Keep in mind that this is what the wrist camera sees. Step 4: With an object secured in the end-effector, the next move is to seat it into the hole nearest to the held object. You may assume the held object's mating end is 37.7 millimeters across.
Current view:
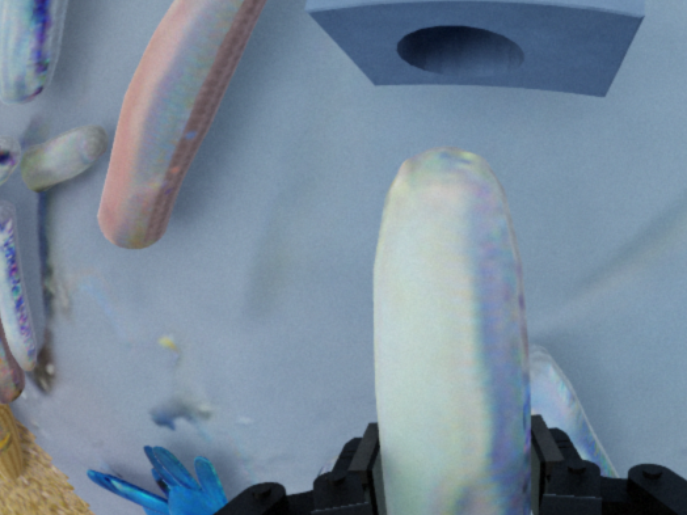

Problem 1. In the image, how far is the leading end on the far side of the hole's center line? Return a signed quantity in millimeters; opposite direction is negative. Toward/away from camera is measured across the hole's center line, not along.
0

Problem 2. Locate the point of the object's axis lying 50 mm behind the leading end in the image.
(451, 318)

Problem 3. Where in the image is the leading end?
(443, 152)

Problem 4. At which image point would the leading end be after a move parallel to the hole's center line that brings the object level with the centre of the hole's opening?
(453, 52)

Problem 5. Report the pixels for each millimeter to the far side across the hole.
1.3

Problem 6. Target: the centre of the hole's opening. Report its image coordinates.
(460, 54)

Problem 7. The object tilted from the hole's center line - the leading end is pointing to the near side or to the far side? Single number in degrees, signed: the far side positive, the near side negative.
+6

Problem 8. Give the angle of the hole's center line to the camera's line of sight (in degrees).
65 degrees

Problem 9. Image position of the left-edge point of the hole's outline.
(396, 50)

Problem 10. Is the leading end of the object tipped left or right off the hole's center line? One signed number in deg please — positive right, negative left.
-7

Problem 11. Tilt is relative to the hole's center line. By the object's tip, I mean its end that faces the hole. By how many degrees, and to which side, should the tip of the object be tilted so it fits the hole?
7° to the right
